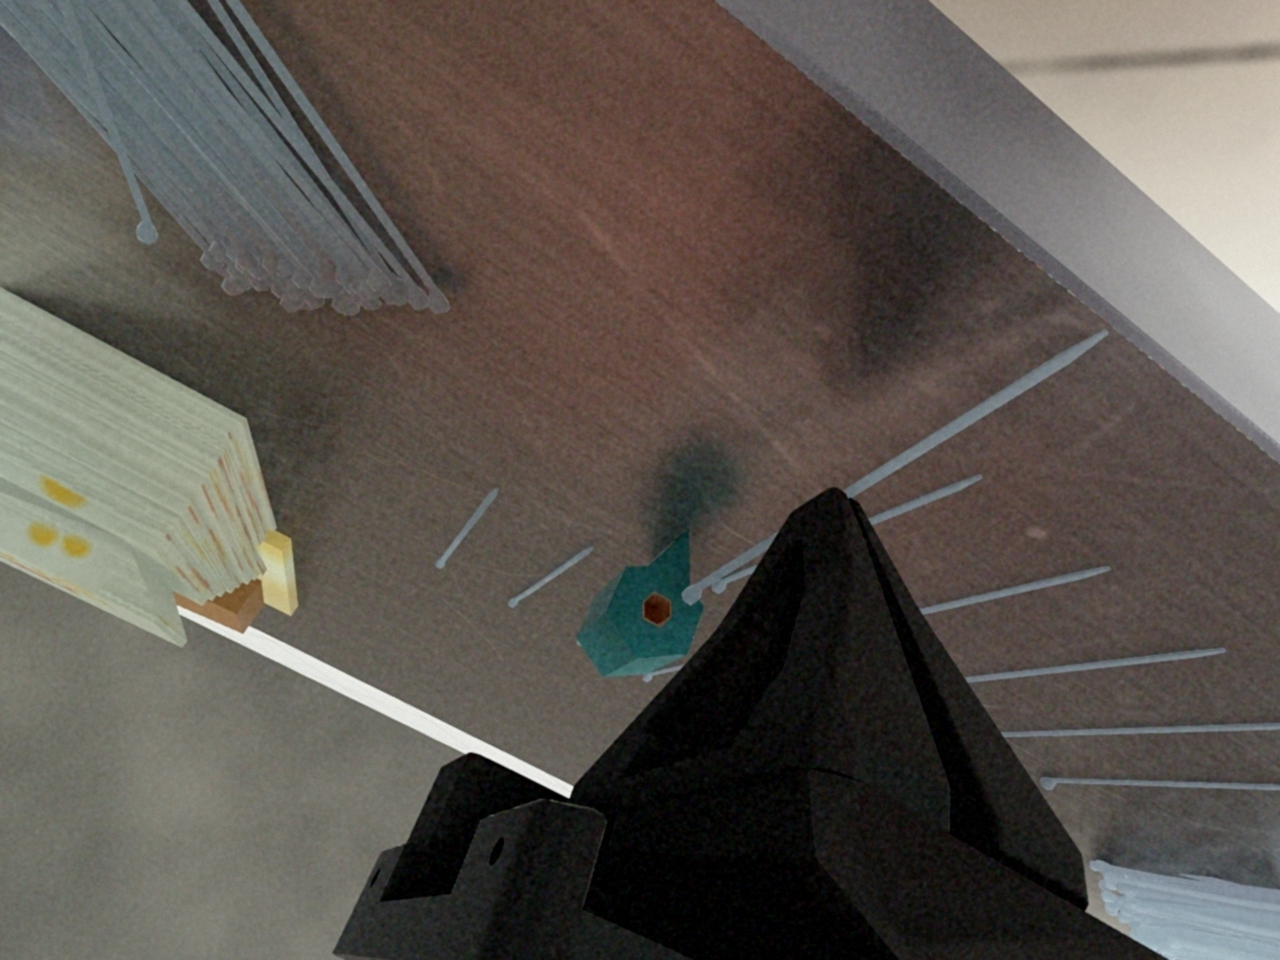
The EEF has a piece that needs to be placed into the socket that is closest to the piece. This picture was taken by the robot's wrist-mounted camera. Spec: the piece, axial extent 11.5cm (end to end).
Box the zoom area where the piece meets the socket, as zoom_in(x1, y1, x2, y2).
zoom_in(600, 540, 750, 690)
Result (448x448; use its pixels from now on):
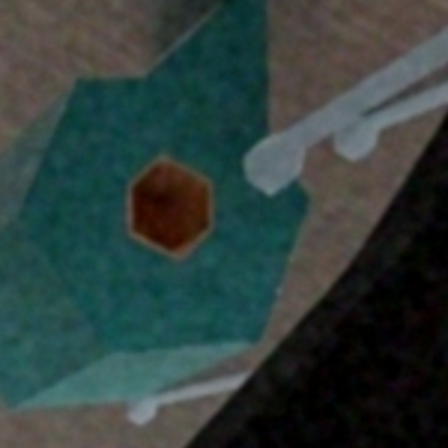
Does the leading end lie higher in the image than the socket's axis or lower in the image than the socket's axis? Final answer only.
lower
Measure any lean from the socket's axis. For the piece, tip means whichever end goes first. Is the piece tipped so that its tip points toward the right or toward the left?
Its tip points toward the left.
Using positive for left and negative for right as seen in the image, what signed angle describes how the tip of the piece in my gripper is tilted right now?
13°
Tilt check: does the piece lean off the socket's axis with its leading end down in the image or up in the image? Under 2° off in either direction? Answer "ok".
down
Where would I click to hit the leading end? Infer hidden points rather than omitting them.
(255, 174)
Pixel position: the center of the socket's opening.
(170, 207)
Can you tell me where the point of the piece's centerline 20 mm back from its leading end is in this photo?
(390, 91)
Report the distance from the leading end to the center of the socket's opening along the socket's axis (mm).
23.7 mm
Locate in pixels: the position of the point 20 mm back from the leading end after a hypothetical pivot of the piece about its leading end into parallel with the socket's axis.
(346, 114)
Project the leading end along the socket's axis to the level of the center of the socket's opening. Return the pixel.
(167, 233)
